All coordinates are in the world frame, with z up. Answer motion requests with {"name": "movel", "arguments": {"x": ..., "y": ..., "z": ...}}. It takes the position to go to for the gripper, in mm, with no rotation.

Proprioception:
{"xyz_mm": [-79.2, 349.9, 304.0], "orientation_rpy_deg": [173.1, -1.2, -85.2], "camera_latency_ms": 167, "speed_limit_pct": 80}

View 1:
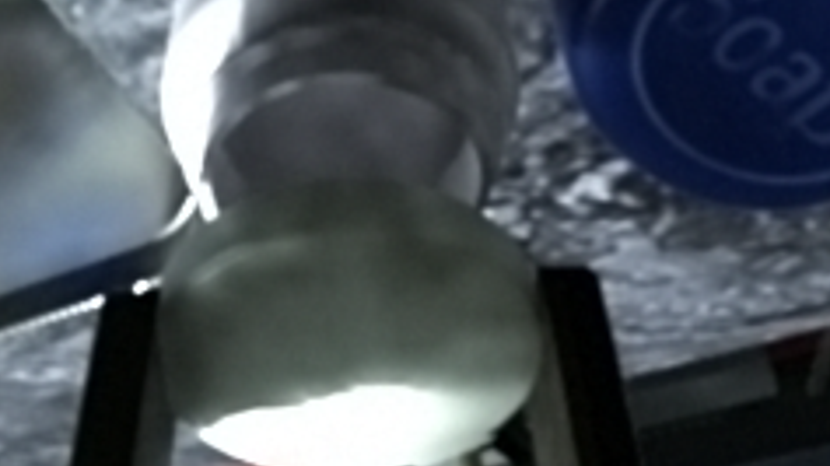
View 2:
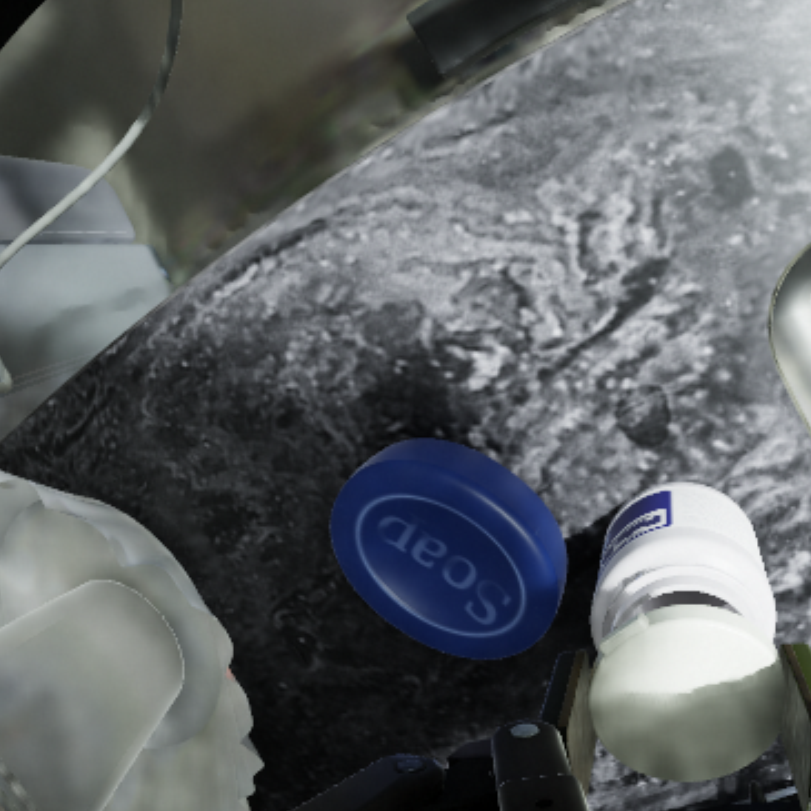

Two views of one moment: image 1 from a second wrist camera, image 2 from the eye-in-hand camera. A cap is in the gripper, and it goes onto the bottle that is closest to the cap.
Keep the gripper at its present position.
{"name": "movel", "arguments": {"x": -79.2, "y": 349.9, "z": 304.0}}
